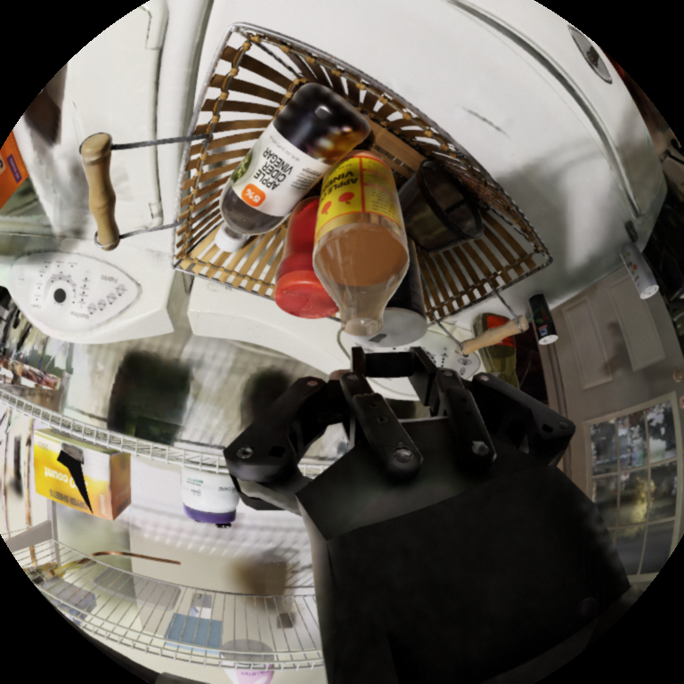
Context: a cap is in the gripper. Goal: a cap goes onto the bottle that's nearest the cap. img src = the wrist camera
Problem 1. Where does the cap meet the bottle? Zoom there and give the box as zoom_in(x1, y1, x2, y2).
zoom_in(330, 280, 470, 420)
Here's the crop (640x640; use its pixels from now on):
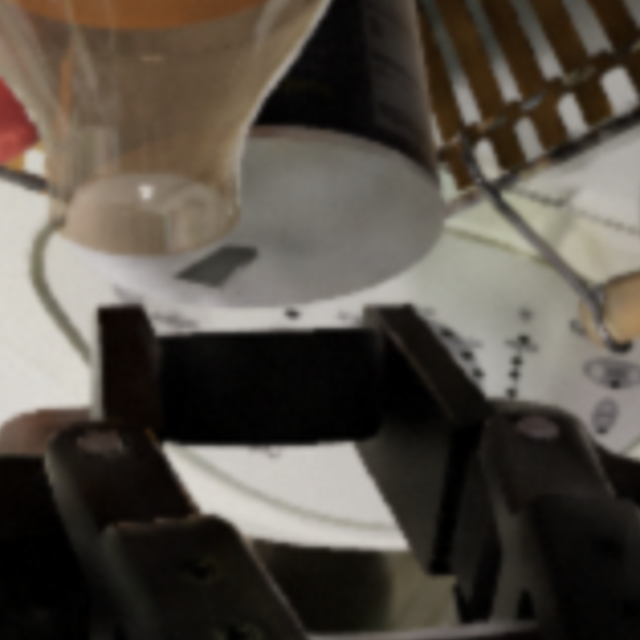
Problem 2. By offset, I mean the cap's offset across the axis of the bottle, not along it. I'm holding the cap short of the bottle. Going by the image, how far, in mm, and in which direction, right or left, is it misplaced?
15.9 mm, right
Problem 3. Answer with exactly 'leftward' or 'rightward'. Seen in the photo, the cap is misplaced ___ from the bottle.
rightward
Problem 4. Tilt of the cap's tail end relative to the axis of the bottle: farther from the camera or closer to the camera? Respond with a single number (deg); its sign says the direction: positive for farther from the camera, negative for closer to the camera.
+20.1
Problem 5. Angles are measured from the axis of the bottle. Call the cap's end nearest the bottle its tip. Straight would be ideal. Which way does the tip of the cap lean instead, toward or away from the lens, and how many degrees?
Toward the lens, 20.1°
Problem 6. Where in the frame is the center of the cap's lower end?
x=266, y=332
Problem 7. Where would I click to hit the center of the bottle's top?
x=144, y=216
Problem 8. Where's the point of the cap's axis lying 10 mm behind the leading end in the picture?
x=267, y=409
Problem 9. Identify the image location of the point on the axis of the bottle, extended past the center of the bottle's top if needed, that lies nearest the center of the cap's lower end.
x=142, y=329
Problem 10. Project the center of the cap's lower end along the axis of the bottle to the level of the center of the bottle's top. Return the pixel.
x=262, y=221
